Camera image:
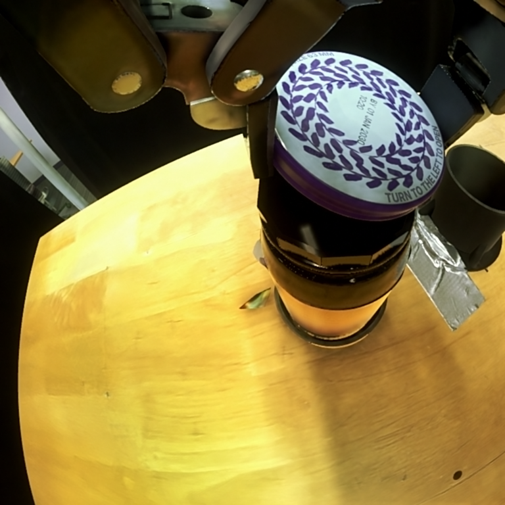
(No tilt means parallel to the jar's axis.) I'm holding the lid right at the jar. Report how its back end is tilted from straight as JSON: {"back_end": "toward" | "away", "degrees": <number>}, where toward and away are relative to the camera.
{"back_end": "toward", "degrees": 16}

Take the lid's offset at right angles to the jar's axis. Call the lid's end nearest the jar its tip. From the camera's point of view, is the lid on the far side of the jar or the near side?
The far side

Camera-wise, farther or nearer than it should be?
Farther

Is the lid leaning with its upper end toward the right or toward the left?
Its upper end is leaning toward the right.

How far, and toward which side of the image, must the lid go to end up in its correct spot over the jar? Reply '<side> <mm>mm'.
left 6.0mm

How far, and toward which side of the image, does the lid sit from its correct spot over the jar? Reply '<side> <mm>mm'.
right 6.0mm
